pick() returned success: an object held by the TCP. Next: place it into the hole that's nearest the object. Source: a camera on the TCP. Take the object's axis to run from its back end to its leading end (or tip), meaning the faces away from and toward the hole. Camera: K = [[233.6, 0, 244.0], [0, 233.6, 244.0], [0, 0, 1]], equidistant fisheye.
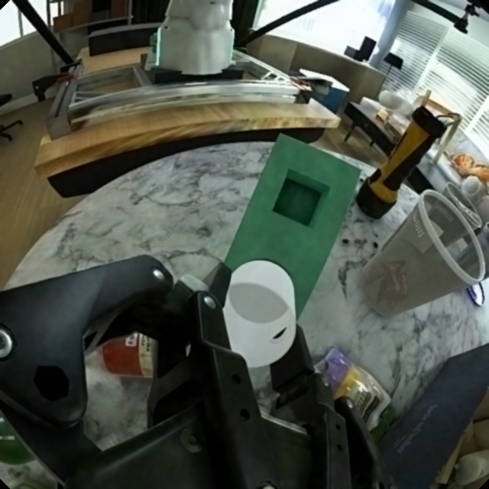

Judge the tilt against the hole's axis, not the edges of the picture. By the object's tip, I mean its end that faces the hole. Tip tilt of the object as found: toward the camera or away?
As found, the tip is tilted 5° toward the camera.

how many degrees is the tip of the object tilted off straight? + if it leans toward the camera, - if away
+5°

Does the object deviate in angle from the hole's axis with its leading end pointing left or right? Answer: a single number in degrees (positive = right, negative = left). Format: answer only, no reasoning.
+4

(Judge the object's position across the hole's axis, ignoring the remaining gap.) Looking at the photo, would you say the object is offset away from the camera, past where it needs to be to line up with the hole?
No

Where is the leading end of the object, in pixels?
(260, 293)

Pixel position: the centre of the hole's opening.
(260, 291)

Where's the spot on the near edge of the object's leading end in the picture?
(264, 260)

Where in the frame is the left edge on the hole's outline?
(228, 286)

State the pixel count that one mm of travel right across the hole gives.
1.4

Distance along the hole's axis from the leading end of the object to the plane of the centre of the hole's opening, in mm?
Hard to tell from this far: roughly 0 to 15 mm. A closer look would settle it.

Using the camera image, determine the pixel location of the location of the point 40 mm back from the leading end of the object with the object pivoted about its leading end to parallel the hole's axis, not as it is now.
(256, 315)

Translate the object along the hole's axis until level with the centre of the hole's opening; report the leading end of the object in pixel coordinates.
(260, 288)
